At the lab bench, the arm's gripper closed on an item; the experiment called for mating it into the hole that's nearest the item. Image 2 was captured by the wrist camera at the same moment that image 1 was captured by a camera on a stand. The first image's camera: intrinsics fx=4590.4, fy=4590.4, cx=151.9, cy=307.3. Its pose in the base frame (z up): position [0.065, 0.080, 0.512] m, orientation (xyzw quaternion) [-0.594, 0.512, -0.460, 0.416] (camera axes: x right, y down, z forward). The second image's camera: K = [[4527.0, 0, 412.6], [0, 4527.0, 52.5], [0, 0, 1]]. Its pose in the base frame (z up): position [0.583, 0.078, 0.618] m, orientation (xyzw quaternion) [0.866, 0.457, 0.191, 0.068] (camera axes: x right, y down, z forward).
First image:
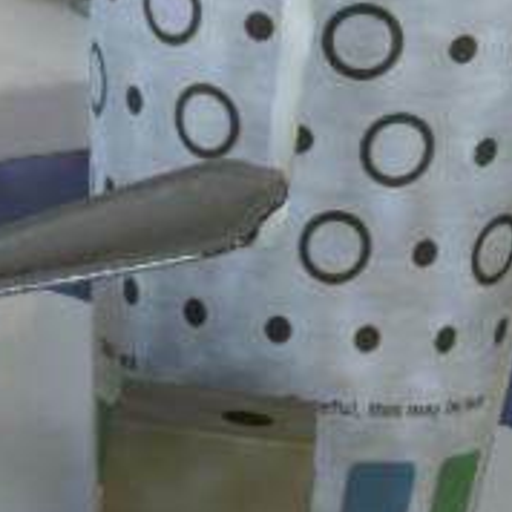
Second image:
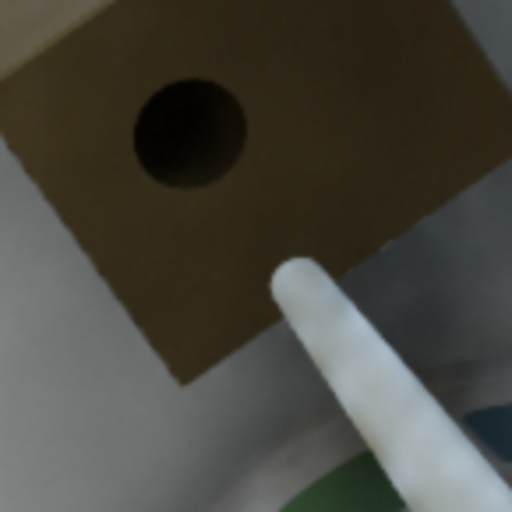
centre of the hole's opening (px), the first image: (247, 418)
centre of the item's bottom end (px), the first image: (269, 248)
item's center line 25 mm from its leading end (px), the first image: (290, 73)
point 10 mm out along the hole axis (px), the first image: (256, 350)
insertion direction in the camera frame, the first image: [-0.12, 0.97, 0.23]
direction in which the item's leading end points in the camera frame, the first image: [-0.11, 0.97, 0.23]
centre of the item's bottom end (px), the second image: (296, 281)
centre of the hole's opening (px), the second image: (190, 134)
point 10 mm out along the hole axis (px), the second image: (226, 184)
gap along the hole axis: 24.5 mm
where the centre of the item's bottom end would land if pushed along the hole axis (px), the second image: (202, 152)
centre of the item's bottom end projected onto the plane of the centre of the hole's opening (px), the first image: (247, 415)
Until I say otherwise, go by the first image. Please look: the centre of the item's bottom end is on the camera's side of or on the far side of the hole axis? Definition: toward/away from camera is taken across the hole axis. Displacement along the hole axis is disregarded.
far side
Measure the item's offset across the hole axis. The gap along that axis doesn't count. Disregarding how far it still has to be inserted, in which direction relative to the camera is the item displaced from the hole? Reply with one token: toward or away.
away
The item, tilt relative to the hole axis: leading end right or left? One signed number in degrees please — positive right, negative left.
0
